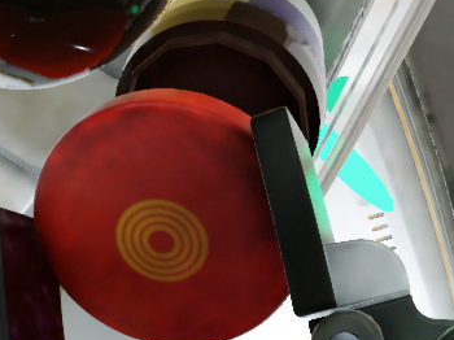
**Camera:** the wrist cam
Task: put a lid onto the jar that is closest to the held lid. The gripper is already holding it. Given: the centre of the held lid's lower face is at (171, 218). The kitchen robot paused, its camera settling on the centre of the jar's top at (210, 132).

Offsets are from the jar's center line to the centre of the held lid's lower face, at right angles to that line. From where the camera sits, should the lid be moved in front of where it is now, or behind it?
in front

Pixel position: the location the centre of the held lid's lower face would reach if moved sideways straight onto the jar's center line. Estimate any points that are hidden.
(180, 201)

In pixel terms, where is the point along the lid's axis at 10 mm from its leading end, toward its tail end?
(162, 239)

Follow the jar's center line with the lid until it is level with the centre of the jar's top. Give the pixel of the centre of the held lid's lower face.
(202, 147)

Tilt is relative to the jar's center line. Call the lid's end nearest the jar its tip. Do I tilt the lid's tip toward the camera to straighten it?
Yes.

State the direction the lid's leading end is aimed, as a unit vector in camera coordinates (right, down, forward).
[0.19, -0.42, 0.89]

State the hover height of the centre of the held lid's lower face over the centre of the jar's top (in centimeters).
3.75 cm

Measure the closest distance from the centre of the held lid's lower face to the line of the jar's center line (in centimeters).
0.56 cm
